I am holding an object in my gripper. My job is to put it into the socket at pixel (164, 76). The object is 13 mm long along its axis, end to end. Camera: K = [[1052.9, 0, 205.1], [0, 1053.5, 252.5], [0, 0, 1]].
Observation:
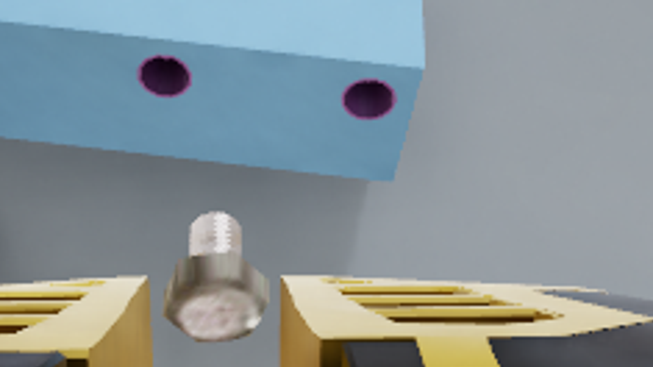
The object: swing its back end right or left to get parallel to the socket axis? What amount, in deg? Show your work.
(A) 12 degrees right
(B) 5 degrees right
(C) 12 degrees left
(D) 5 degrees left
Leading end at (215, 231)
10 mm back along its center line: (215, 293)
If it were straight, that would be at (206, 298)
The difference has a component of 7.7 px right
At about 9.07 px/mm, that's 7.7 / 9.07 = 0.8 mm
Its back end leans asin(0.8 / 10) = 5° that way, so its leading end points left
Answer: D
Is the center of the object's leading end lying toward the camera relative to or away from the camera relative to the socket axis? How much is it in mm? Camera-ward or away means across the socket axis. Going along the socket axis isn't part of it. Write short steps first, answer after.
Leading end at (215, 231), socket at (164, 76)
Gap along the axis ≈ 29.6 mm
Pushed straight in, it lands at (237, 69)
Its miss has a component of 19.7 px toward the camera
Scale that way ≈ 5.72 px/mm
Offset = 19.7 / 5.72 = 3.4 mm
Answer: toward, 3.4 mm
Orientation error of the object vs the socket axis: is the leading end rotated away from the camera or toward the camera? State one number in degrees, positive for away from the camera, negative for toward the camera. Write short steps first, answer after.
If it were straight, the object would be seen about 48° from end-on
It's seen about 43° from end-on
Its back end leans 48 - 43 = 5° toward the camera, so its leading end points away from the camera
Answer: 5
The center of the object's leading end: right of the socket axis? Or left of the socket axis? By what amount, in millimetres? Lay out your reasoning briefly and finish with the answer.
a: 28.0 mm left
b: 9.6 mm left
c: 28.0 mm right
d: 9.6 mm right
Leading end at (215, 231), socket at (164, 76)
Gap along the axis ≈ 29.6 mm
Pushed straight in, it lands at (237, 69)
Its miss has a component of 70.5 px right
Scale that way ≈ 7.36 px/mm
Offset = 70.5 / 7.36 = 9.6 mm
Answer: d
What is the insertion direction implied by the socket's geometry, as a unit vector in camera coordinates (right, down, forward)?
[0.11, -0.75, 0.65]
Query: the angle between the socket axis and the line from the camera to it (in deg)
40 degrees
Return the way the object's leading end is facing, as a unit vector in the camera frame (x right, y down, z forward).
[0.01, -0.70, 0.72]
